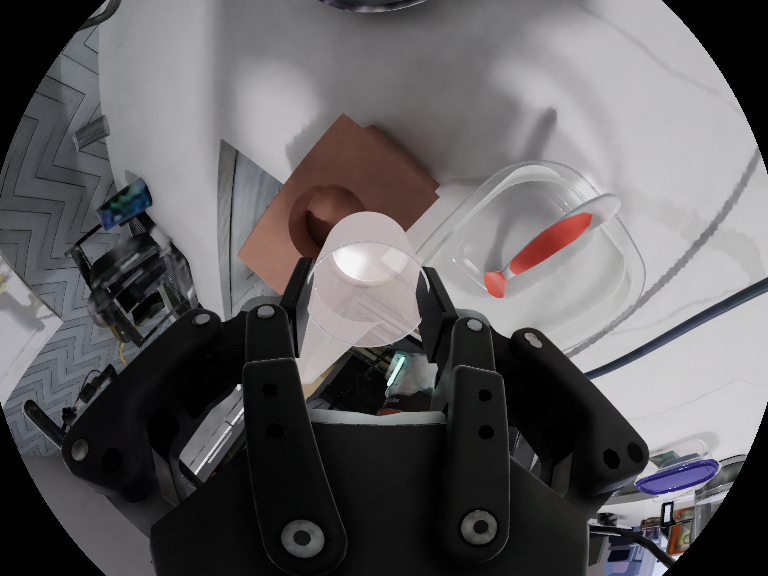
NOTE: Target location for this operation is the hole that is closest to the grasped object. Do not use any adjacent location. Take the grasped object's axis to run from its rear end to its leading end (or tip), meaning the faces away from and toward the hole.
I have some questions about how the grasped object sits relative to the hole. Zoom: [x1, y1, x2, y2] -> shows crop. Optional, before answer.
[190, 30, 500, 340]
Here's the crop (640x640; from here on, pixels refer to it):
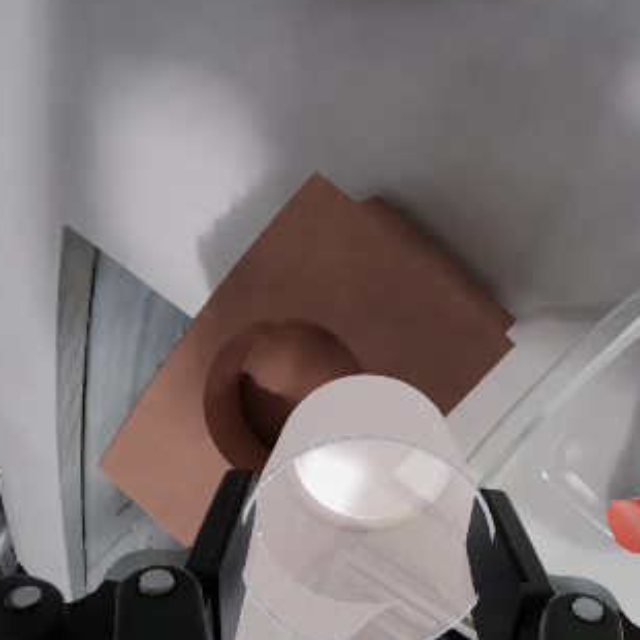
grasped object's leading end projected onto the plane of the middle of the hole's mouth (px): (369, 449)
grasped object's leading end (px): (366, 454)

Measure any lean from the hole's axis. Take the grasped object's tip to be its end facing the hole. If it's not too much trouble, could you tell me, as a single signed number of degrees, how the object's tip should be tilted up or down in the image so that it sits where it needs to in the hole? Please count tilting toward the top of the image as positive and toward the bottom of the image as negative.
-11°

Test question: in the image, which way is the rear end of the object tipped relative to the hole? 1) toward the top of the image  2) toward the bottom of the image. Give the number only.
2

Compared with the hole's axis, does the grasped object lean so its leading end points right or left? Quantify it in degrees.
left, 7°

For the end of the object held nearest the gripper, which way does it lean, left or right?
right
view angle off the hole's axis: 18°
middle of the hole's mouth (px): (282, 404)
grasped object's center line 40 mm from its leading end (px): (366, 536)

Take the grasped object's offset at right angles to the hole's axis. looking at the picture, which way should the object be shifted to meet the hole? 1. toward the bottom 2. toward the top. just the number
2
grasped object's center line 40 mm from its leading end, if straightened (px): (338, 500)
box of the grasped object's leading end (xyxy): [283, 374, 449, 526]
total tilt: 13°
